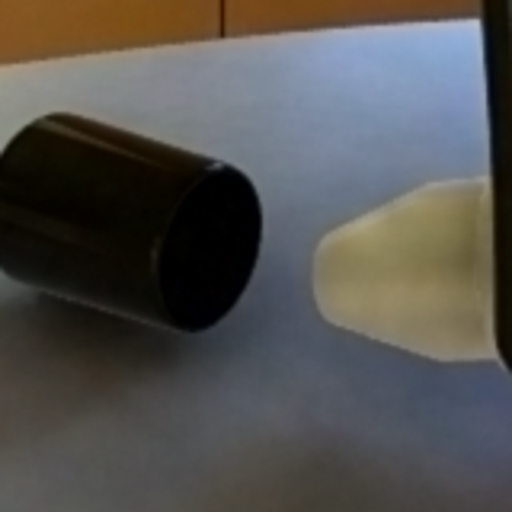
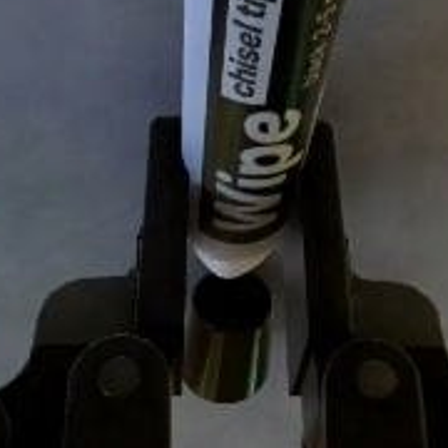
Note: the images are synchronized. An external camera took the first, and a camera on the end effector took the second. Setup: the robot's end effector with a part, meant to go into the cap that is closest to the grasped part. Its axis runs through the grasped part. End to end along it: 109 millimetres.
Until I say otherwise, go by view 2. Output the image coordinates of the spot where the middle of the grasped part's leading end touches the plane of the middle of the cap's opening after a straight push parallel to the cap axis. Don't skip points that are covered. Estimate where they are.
(223, 299)
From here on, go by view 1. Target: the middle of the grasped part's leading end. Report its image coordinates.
(336, 277)
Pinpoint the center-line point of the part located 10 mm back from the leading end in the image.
(441, 271)
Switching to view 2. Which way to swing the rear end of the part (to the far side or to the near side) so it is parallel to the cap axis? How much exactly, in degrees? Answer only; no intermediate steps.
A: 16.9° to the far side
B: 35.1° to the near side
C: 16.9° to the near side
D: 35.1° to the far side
A
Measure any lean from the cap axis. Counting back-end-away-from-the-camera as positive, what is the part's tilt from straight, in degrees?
-16.9 degrees
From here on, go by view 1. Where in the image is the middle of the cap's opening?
(212, 250)
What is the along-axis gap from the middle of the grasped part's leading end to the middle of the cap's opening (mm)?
12.4 mm
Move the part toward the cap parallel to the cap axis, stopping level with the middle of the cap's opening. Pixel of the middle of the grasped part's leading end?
(224, 245)
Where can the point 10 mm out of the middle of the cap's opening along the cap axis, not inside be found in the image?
(302, 277)
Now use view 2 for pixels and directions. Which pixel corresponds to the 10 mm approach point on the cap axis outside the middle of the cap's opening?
(237, 266)
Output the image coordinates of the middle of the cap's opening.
(232, 298)
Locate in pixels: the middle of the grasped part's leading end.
(228, 258)
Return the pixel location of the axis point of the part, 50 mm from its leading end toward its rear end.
(249, 112)
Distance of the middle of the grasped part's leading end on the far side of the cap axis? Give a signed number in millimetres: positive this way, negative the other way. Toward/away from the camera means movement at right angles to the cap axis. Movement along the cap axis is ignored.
-0.4
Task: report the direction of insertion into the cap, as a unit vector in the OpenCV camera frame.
[-0.13, 0.77, 0.63]
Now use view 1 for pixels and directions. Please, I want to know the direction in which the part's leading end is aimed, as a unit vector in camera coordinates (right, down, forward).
[-0.70, 0.16, 0.69]
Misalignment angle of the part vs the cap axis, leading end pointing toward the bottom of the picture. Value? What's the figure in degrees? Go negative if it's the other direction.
16.2
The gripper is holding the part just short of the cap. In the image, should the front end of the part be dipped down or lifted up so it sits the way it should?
up
